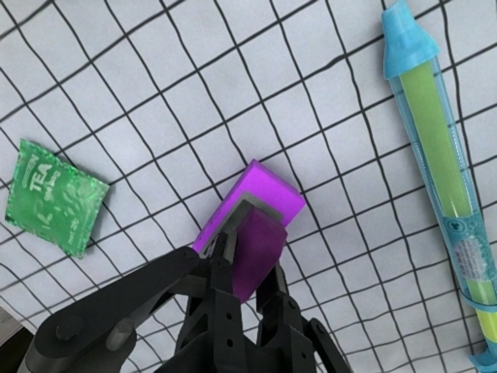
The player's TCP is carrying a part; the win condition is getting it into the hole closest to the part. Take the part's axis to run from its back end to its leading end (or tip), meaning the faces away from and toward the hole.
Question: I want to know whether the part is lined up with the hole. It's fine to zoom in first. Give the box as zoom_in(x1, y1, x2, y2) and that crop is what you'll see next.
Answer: zoom_in(190, 180, 330, 320)
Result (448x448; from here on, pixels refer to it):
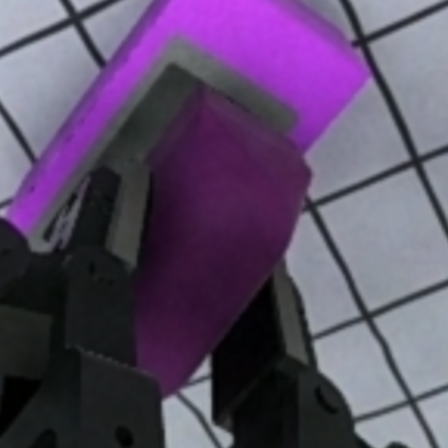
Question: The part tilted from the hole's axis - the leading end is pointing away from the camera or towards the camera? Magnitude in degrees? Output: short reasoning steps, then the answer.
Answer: If it were straight, the part would be seen about 33° from end-on
It's seen about 27° from end-on
Its back end leans 33 - 27 = 6° towards the camera, so its leading end points away from the camera
Answer: 6 degrees away
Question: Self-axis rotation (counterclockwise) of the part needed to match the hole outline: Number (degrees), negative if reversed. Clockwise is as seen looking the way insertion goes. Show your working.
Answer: Across its leading end, its midline runs from (129, 178) to (229, 238)
Matched to the hole, that would run from (130, 177) to (228, 239)
So it's rolled about 1° counterclockwise
Answer: -1
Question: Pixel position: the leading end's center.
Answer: (180, 208)
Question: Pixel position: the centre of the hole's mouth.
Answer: (152, 184)
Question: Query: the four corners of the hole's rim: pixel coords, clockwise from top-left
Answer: (171, 58), (275, 128), (136, 295), (37, 236)
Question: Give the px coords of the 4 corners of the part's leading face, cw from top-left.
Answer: (199, 79), (299, 144), (162, 328), (63, 272)
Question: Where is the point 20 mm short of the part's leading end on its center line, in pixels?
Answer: (184, 251)
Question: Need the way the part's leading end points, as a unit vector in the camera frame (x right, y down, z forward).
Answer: [-0.06, -0.18, 0.98]
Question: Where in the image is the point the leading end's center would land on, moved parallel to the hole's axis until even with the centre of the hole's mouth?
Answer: (181, 192)
